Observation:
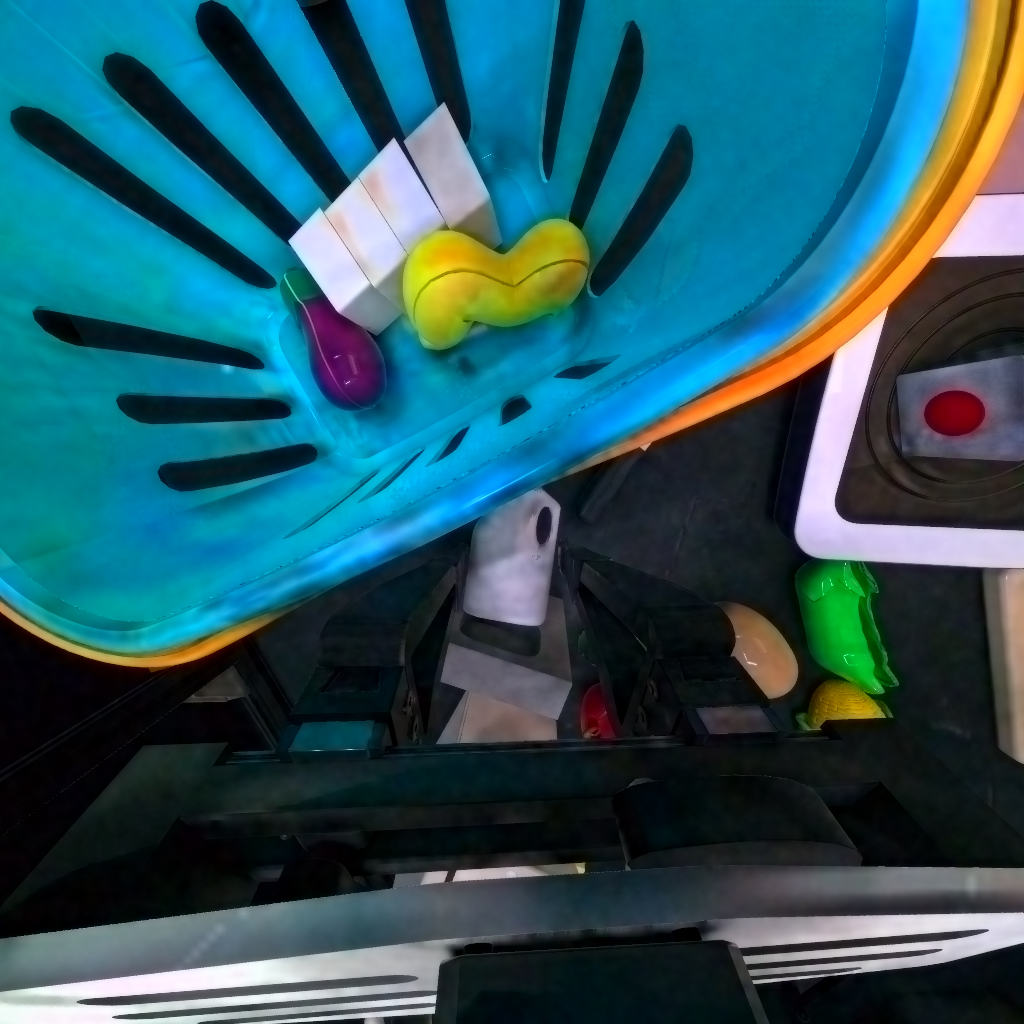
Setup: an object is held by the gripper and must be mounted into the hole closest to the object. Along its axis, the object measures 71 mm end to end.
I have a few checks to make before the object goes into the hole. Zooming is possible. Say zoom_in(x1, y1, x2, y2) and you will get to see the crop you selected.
zoom_in(390, 440, 680, 730)
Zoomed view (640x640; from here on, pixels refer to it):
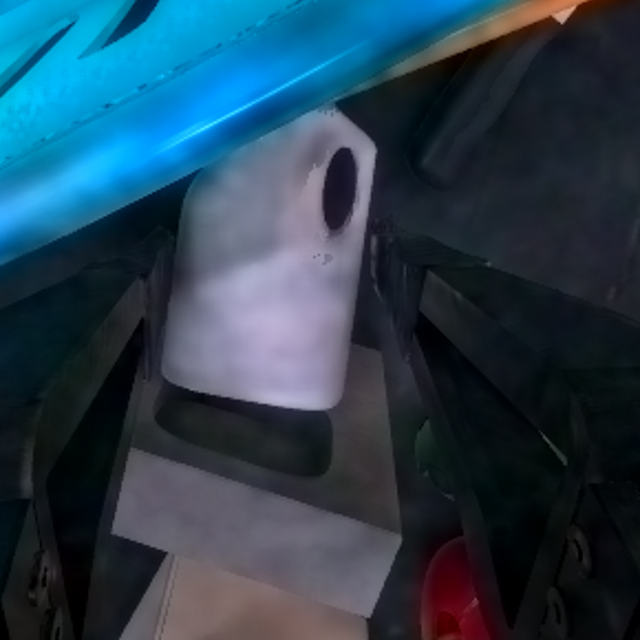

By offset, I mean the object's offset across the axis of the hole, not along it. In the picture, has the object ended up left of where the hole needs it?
Yes

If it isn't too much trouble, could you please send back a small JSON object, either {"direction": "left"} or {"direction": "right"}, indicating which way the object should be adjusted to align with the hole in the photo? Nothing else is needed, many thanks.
{"direction": "right"}

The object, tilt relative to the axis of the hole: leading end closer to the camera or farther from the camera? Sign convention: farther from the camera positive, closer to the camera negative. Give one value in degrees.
-12

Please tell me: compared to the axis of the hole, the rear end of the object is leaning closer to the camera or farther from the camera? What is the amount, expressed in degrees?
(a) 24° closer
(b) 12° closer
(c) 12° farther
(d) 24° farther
c

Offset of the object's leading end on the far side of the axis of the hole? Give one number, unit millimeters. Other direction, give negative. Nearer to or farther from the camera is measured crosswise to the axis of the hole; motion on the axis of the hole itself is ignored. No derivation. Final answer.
-4.2

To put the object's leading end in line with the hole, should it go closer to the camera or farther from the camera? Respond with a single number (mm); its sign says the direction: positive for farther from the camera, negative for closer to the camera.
4.2

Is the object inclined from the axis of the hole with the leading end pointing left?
No

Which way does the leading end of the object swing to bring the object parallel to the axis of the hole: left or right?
Left
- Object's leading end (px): [252, 379]
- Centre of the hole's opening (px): [246, 415]
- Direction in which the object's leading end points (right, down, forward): [-0.13, 0.99, 0.04]
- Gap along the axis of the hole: 12.6 mm
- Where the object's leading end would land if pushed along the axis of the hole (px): [238, 424]
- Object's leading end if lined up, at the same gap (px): [260, 371]
